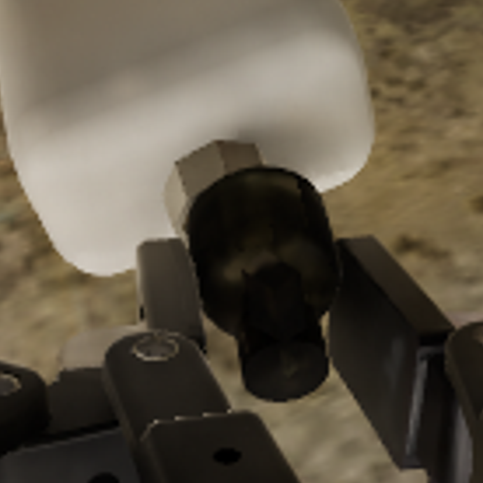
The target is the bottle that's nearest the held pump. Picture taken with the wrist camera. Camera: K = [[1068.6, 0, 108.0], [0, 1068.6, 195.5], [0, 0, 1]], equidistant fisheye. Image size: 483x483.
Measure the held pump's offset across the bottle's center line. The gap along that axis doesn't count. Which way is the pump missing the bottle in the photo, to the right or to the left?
It's missing it to the right.

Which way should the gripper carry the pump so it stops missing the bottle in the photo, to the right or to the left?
It should carry it to the left.

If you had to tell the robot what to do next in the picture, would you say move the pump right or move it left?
I'd say move it left.

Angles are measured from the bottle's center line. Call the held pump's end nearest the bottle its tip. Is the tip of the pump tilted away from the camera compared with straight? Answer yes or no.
yes

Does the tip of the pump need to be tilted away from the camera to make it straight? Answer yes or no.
no

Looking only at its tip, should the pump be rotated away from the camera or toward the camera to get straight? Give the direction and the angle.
Toward the camera, 5.2°

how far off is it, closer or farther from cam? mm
closer, 3.9 mm

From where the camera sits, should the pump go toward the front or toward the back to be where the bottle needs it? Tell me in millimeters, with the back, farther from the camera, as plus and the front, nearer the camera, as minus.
+3.9 mm

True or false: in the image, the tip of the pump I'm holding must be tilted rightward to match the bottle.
False

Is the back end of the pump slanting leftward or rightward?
It slants leftward.
